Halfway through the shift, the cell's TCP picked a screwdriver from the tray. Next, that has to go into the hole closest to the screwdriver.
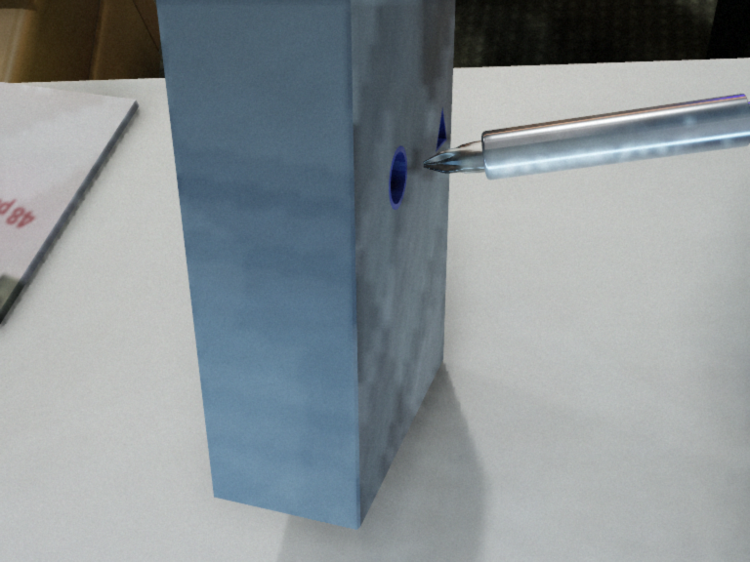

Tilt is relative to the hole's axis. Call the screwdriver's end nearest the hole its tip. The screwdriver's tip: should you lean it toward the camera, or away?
away

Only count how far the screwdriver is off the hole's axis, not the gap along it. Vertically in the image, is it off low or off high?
High

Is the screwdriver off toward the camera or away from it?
away

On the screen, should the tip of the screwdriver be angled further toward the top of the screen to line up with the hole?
Yes

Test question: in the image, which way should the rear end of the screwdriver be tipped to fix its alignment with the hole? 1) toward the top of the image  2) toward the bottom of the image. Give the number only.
2

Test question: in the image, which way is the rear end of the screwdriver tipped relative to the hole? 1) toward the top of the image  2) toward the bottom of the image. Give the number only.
1
